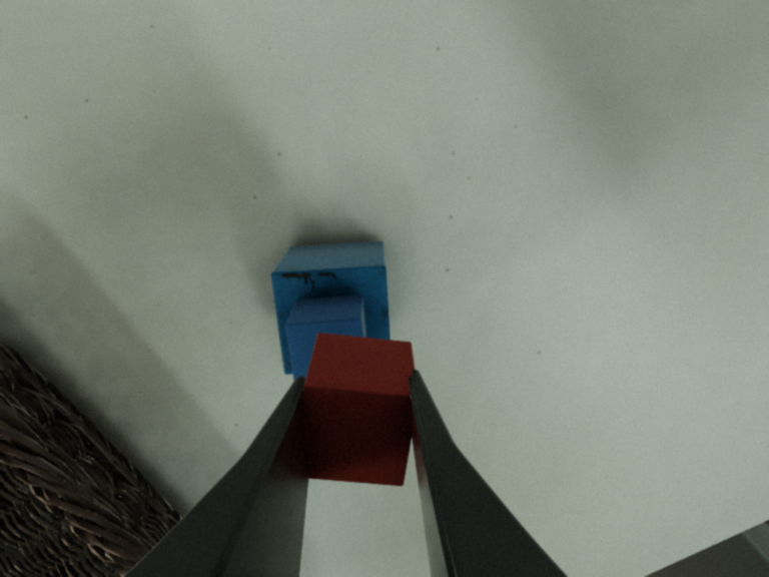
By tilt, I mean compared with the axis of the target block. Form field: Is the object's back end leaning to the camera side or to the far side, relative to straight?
The back end leans 4° to the far side.

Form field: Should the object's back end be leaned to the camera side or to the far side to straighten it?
The back end should be leaned 4° to the camera side.

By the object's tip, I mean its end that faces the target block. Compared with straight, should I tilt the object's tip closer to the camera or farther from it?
Farther from the camera.

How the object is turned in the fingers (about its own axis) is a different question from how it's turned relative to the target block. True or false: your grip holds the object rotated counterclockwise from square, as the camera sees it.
False

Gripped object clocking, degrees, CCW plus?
-10°

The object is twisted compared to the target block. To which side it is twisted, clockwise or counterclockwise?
Clockwise

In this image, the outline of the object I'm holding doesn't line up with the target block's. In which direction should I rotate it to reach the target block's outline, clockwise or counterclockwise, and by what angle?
Counterclockwise, 11°.

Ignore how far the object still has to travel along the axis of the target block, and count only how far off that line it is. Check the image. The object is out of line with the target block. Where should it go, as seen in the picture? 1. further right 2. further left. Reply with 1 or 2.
2

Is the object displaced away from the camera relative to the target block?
No
